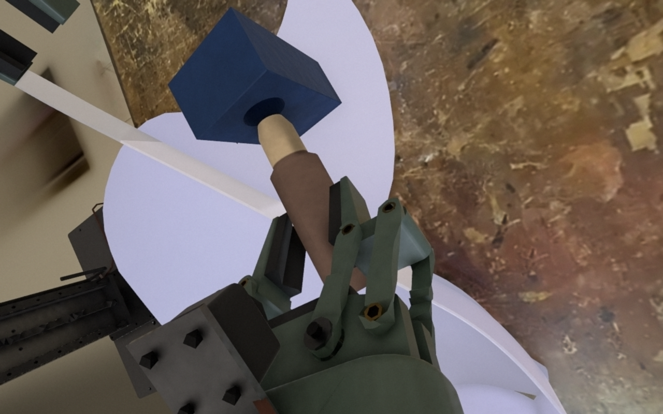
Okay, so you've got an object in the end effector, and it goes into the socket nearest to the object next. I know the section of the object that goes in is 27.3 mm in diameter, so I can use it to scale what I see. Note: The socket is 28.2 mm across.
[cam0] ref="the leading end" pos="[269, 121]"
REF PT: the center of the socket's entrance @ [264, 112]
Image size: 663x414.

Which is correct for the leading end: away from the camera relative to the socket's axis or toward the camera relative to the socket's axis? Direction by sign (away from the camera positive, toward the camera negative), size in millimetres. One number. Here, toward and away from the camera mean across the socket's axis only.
9.2
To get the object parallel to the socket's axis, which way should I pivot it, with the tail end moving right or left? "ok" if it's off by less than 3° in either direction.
ok
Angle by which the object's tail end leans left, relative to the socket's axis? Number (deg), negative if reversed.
1
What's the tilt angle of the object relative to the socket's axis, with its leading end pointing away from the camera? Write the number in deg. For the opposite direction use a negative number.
1
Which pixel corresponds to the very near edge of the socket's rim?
[258, 102]
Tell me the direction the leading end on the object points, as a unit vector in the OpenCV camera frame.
[-0.47, -0.87, 0.12]
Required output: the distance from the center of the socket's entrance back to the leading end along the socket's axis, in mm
2.5 mm
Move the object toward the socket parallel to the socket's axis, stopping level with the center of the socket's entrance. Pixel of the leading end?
[268, 118]
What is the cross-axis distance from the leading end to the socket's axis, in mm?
9.2 mm
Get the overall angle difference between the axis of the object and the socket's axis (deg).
1°
